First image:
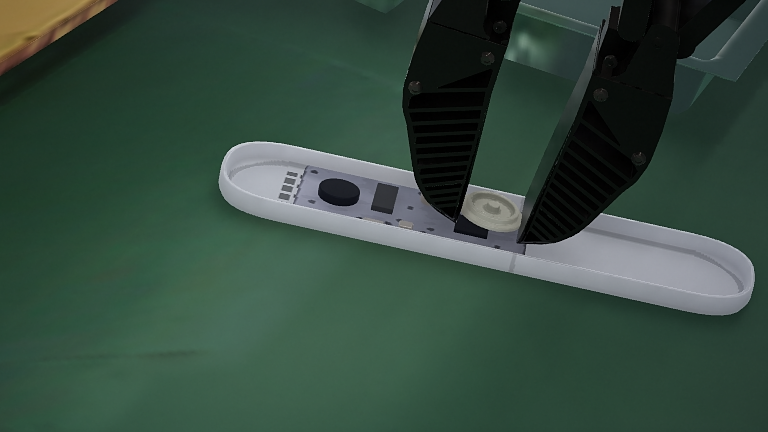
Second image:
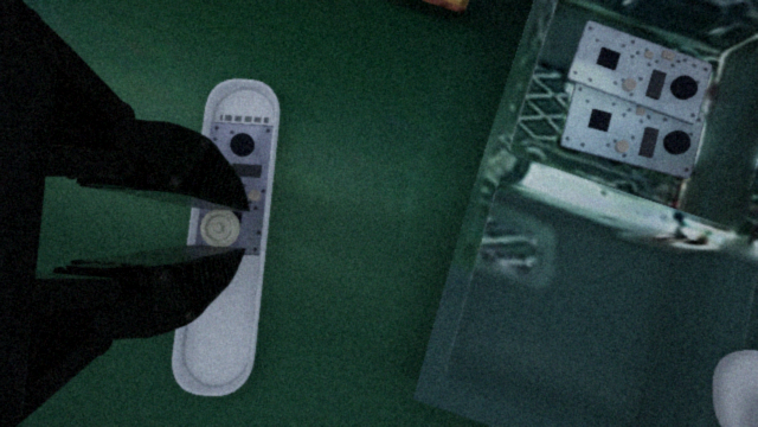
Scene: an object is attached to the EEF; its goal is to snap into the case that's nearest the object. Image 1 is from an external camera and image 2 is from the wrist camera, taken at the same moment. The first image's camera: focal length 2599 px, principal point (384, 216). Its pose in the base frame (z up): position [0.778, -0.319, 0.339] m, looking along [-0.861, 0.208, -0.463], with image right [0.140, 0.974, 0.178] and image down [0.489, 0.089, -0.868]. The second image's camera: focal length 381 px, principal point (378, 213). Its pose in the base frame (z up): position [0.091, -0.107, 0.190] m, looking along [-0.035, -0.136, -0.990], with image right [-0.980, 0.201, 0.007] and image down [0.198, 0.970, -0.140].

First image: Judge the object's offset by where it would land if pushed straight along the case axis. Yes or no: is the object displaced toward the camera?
Yes

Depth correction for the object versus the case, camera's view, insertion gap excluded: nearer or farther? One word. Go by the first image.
farther

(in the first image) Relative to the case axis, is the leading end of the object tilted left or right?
left

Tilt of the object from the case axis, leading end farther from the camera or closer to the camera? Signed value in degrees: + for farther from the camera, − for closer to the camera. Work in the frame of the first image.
+1

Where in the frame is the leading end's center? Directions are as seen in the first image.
(490, 214)

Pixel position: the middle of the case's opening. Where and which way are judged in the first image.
(488, 218)

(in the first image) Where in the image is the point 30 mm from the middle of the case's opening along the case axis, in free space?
(510, 123)

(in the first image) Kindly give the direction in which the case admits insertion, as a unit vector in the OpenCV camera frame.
[-0.18, 0.87, 0.46]

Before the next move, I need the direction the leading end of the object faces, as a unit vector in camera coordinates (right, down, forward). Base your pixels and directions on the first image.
[-0.27, 0.83, 0.48]

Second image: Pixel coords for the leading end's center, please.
(220, 228)

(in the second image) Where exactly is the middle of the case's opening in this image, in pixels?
(227, 228)

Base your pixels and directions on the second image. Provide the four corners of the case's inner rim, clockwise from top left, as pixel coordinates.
(211, 80), (278, 85), (245, 393), (170, 388)

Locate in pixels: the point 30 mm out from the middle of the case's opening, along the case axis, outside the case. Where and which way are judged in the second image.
(198, 220)

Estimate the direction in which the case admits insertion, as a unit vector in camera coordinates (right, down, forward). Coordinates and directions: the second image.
[-0.01, 0.14, 0.99]

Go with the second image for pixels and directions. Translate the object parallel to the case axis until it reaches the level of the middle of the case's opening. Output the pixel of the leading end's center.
(223, 228)

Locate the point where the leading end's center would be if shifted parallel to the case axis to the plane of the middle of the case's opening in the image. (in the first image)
(488, 222)
